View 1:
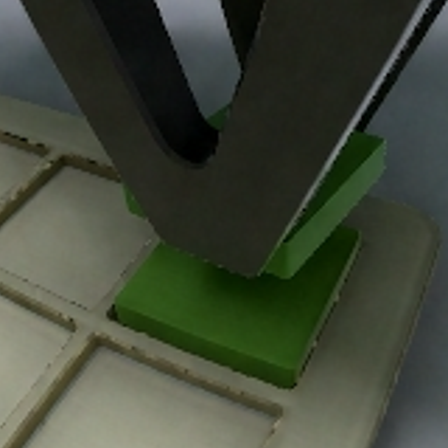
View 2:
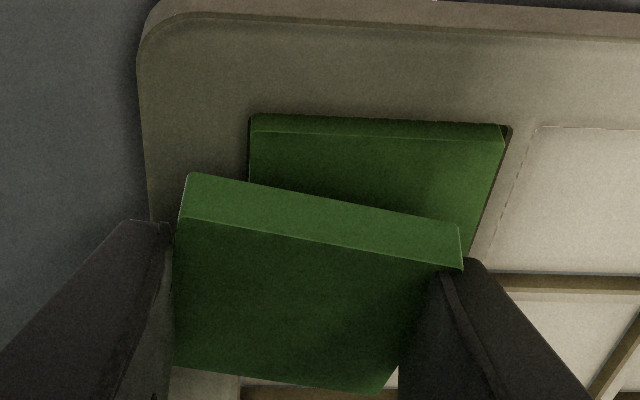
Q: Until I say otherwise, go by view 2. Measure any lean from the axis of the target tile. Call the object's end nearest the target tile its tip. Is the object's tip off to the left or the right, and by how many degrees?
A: The right, 4°
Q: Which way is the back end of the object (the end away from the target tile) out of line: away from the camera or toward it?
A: Away from the camera
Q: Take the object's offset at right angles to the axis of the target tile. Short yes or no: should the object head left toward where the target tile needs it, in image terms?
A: No
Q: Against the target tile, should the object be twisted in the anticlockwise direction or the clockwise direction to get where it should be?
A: anticlockwise
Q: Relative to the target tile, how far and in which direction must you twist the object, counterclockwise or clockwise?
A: Twist it 9° counterclockwise.
